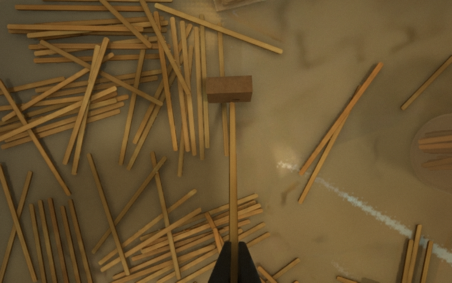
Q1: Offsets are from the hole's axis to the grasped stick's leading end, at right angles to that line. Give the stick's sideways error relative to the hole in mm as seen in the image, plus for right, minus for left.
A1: -3 mm

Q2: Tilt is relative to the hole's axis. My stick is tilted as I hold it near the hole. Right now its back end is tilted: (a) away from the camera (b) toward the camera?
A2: b
